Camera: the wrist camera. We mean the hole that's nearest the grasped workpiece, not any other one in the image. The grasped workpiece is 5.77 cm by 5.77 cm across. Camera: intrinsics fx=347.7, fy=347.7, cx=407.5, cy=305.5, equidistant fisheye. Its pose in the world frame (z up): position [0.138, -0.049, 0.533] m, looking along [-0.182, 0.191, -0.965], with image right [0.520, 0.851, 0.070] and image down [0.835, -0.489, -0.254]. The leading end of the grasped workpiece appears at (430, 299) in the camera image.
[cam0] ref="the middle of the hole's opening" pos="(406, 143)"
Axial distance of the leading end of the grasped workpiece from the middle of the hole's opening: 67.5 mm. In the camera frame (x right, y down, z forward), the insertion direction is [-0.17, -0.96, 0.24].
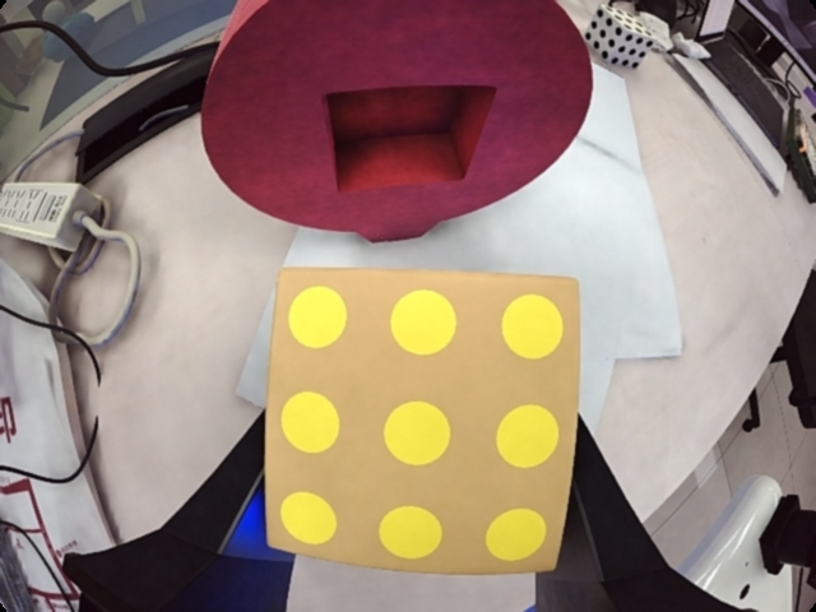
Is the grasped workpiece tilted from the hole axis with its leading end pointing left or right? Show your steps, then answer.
Leading end at (430, 299)
50 mm back along its center line: (418, 491)
If it were straight, that would be at (464, 491)
The difference has a component of 45.6 px left
At about 3.96 px/mm, that's 45.6 / 3.96 = 11.5 mm
Its back end leans asin(11.5 / 50) = 13° that way, so its leading end points right
So: Right
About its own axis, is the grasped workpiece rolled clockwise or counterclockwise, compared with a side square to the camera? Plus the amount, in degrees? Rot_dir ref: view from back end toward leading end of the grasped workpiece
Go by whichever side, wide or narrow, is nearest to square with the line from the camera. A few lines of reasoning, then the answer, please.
Across its leading end, its midline runs from (322, 294) to (539, 303)
Square to the camera, that would run from (321, 294) to (538, 304)
So it's rolled about 2° counterclockwise
So: Counterclockwise, 2 degrees
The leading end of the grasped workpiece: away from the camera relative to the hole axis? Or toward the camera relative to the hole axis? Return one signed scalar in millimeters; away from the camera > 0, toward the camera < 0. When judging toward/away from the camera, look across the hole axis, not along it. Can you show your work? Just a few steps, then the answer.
Leading end at (430, 299), hole at (406, 143)
Gap along the axis ≈ 67.5 mm
Pushed straight in, it lands at (391, 110)
Its miss has a component of 35.0 px toward the camera
Scale that way ≈ 1.81 px/mm
Offset = 35.0 / 1.81 = 19.3 mm
So: -19.3
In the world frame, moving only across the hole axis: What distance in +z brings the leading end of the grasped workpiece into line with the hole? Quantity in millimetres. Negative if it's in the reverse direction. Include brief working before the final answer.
Move right ≈ 2.8 mm, along [0.36, 0.91, 0.20]
Move away from the camera ≈ 19.4 mm, along [0.07, 0.18, -0.98]
z: 2.8 × 0.2 + 19.4 × -0.98 = -18.5 mm
So: -18.5
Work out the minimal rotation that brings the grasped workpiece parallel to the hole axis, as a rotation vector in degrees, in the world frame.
[-2, -5, 13]
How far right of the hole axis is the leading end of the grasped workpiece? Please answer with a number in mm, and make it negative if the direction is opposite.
-2.8
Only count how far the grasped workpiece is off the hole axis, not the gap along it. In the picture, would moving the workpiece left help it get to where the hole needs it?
No
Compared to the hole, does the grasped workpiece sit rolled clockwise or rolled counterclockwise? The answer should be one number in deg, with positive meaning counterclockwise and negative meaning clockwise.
9
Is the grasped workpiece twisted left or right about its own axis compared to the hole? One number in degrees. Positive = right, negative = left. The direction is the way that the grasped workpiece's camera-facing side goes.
-9
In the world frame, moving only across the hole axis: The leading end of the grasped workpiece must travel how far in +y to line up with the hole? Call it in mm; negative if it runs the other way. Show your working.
Move right ≈ 2.8 mm, along [0.36, 0.91, 0.20]
Move away from the camera ≈ 19.4 mm, along [0.07, 0.18, -0.98]
y: 2.8 × 0.91 + 19.4 × 0.18 = 6.0 mm
So: 6.0
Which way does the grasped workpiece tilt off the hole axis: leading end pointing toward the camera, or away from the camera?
Toward
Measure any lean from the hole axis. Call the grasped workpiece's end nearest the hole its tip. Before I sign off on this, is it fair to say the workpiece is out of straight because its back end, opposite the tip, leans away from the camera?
Yes
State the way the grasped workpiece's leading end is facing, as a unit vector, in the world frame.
[-0.82, 0.56, 0.09]
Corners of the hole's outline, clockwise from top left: (320, 94), (498, 86), (463, 180), (338, 193)
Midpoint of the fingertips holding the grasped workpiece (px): (426, 376)
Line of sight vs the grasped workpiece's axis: 79 degrees
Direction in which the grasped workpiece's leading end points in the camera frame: [0.06, -0.98, 0.17]
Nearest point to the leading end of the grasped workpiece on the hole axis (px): (442, 312)
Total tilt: 14 degrees
